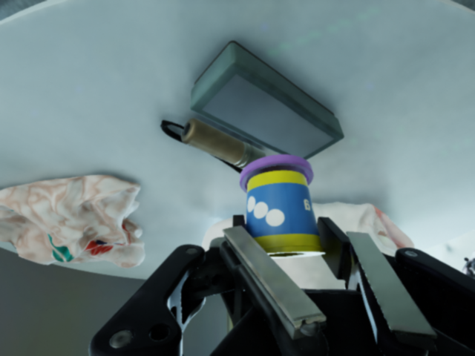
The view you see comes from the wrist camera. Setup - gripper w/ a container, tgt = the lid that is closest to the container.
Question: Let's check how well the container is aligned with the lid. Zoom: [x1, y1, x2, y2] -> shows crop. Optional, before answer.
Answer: [190, 110, 380, 300]
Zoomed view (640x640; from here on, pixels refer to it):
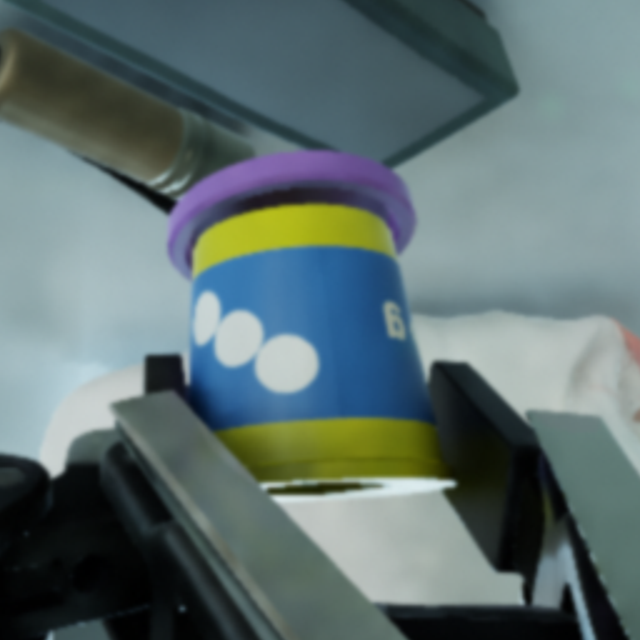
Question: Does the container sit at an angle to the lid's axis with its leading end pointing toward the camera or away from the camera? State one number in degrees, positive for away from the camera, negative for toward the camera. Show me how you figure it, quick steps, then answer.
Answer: If it were straight, the container would be seen about 60° from end-on
It's seen about 70° from end-on
Its back end leans 70 - 60 = 10° away from the camera, so its leading end points toward the camera
So: -10
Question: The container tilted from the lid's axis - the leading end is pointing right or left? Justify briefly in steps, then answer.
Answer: Leading end at (290, 240)
30 mm back along its center line: (304, 394)
If it were straight, that would be at (309, 386)
The difference has a component of 5.7 px left
At about 5.63 px/mm, that's 5.7 / 5.63 = 1.0 mm
Its back end leans asin(1.0 / 30) = 2° that way, so its leading end points right
So: right
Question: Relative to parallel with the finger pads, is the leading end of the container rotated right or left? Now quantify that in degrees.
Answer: left, 2°
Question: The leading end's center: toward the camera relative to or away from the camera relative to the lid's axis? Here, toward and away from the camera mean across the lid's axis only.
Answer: toward
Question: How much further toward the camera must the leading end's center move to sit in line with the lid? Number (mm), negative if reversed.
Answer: -10.8
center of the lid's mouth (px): (290, 246)
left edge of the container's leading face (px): (193, 249)
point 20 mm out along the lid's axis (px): (302, 334)
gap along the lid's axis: 4.8 mm
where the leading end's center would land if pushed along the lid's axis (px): (287, 219)
